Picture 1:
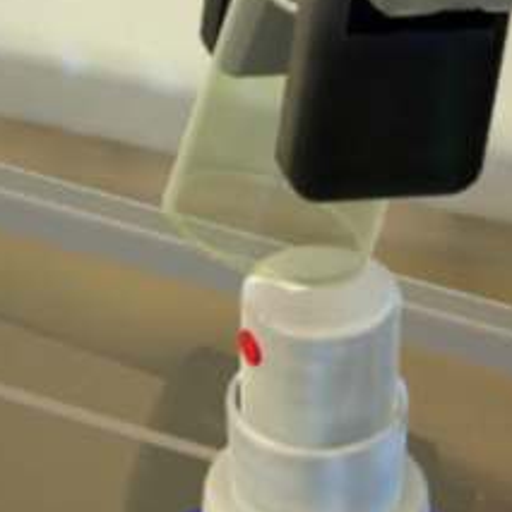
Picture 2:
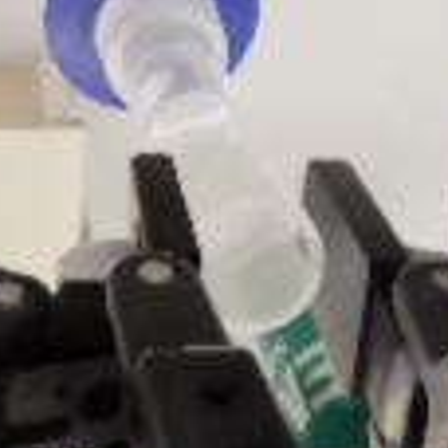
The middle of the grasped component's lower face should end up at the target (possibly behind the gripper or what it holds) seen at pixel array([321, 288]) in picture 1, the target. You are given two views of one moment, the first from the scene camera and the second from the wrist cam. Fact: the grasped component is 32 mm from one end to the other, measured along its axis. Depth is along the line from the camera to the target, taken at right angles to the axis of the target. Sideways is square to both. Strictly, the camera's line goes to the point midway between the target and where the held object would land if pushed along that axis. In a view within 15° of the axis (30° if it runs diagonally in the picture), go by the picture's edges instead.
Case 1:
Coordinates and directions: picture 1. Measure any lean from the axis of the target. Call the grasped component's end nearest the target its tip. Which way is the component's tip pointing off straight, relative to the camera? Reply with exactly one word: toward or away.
toward
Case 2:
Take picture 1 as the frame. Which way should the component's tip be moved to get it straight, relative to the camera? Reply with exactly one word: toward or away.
away
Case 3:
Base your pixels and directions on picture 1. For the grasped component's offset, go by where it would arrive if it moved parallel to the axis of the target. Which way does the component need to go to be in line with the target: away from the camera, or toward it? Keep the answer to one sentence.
It needs to go away from the camera.
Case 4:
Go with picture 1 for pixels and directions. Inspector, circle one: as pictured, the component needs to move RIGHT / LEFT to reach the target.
Right
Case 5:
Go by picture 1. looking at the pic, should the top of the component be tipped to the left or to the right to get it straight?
left
